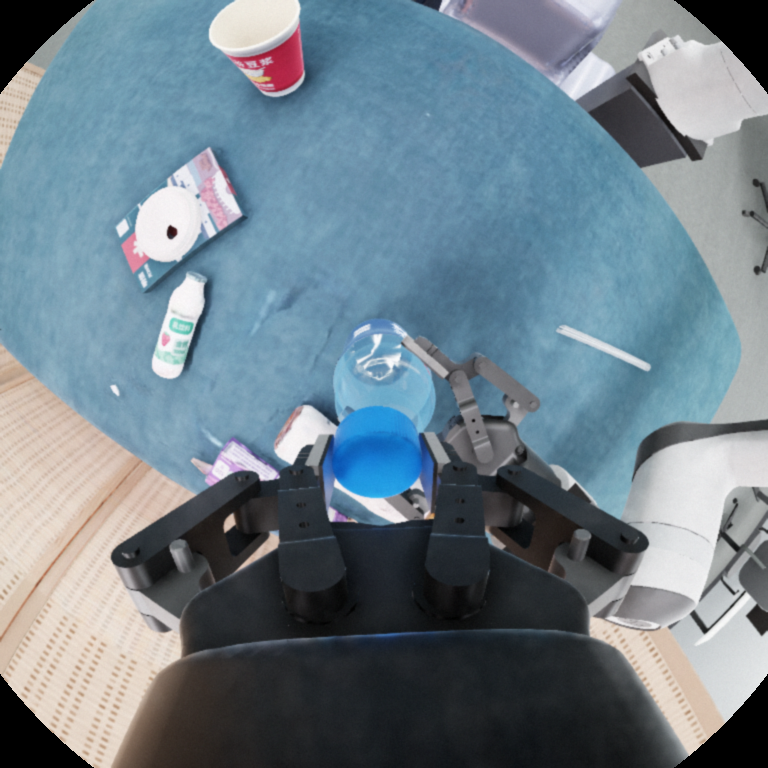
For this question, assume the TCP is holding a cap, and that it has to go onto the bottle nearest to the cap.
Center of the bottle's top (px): (390, 435)
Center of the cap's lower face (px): (376, 441)

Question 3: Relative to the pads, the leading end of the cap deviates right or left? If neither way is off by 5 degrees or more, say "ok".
ok
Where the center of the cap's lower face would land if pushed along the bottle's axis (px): (376, 435)

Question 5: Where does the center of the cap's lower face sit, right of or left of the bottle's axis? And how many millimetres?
Left, 7 mm
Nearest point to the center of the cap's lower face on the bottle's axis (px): (391, 440)
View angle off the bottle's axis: 28 degrees
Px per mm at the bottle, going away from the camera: 1.8

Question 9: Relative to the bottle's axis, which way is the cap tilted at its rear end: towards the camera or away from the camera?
Away

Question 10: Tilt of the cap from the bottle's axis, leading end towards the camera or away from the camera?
Towards
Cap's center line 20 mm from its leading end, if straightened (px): (378, 463)

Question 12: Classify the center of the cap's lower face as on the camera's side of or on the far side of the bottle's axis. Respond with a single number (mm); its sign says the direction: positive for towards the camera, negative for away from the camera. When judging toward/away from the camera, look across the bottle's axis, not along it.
+1
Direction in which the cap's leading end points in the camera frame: [-0.04, -0.47, 0.88]
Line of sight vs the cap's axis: 38 degrees
